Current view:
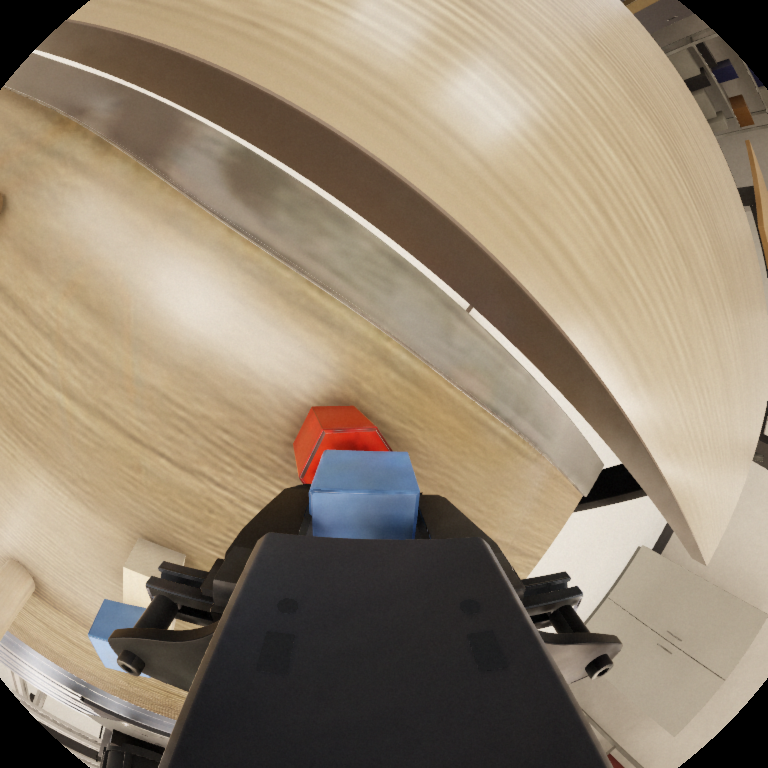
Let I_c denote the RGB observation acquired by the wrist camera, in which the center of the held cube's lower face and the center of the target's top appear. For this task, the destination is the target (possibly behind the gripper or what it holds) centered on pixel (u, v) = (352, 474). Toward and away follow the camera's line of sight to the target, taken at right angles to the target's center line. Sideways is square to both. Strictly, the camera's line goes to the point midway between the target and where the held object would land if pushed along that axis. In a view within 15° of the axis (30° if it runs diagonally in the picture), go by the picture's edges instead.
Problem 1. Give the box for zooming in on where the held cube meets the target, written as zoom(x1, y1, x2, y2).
zoom(260, 390, 450, 580)
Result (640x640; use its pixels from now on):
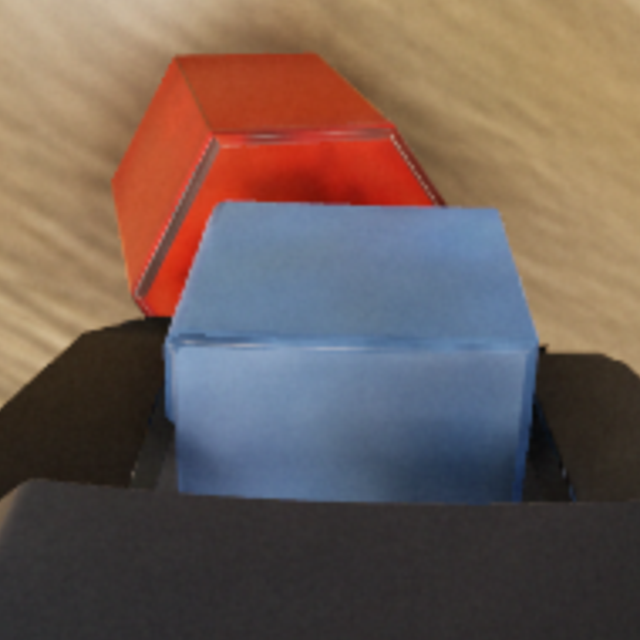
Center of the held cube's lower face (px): [350, 338]
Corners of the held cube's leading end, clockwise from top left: [211, 196], [498, 206], [477, 462], [215, 454]
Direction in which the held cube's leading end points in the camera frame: [-0.05, -0.15, 0.99]
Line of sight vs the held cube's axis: 27 degrees
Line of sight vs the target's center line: 27 degrees
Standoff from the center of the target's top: 18 mm

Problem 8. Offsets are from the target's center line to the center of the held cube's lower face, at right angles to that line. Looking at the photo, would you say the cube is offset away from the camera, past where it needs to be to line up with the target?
No

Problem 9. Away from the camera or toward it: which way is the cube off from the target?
toward

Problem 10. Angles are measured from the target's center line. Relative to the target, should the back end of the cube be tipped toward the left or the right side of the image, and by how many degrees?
Toward the right side, 13 degrees

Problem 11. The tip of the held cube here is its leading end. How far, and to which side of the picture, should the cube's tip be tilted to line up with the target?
13° to the left

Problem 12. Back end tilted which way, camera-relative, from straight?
Toward the camera.

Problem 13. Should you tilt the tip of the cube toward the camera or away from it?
toward

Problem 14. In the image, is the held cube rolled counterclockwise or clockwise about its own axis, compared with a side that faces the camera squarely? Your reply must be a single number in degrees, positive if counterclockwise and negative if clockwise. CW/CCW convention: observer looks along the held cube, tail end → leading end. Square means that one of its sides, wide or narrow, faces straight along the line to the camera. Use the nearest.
-1

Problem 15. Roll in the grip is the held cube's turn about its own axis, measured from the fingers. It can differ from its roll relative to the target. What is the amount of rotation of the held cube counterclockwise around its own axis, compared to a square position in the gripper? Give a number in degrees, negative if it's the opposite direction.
0
